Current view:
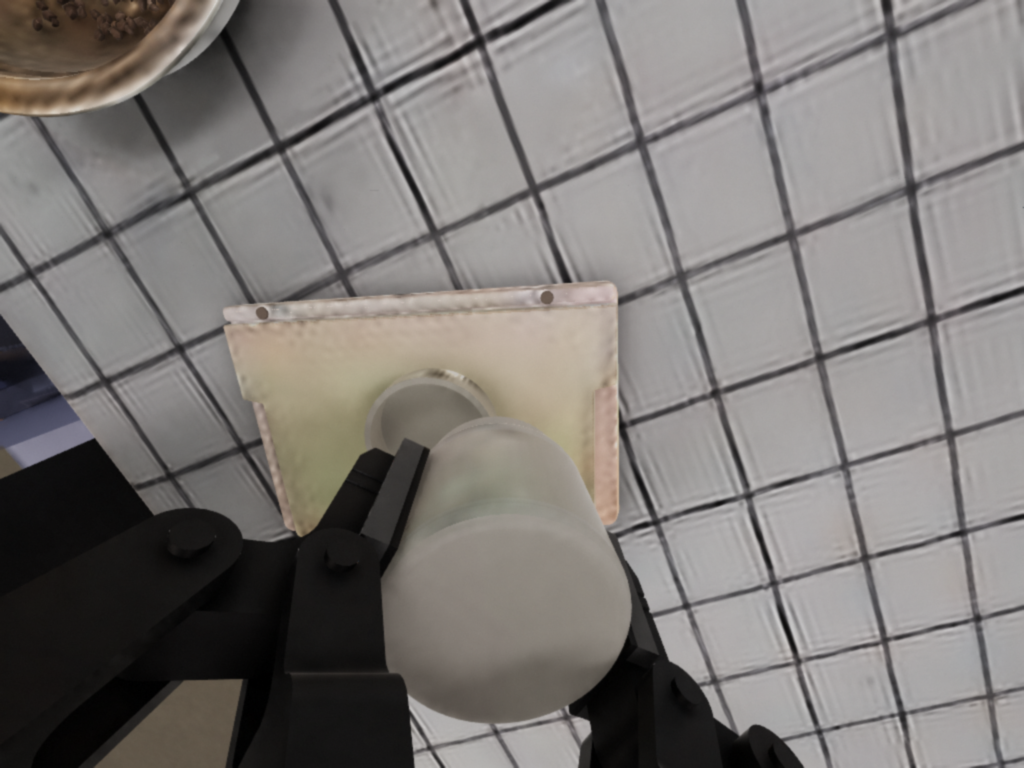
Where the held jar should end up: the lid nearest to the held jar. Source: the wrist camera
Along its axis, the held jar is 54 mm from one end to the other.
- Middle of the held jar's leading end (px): (495, 483)
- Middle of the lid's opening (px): (429, 441)
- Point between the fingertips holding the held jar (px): (494, 524)
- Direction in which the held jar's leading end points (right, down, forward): [-0.07, -0.27, 0.96]
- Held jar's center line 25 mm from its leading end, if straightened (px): (486, 536)
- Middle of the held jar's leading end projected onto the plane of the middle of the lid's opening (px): (501, 445)
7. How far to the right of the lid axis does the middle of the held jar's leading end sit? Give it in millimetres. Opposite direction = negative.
24
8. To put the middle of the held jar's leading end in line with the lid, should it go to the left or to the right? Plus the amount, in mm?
24 mm left
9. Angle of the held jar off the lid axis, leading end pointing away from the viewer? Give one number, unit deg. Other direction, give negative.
4
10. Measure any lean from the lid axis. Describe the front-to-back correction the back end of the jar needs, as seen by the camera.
Leaning away from the camera
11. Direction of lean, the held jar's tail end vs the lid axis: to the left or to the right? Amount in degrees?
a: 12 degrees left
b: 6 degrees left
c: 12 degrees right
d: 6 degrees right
d
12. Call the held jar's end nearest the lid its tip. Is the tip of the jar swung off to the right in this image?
No.
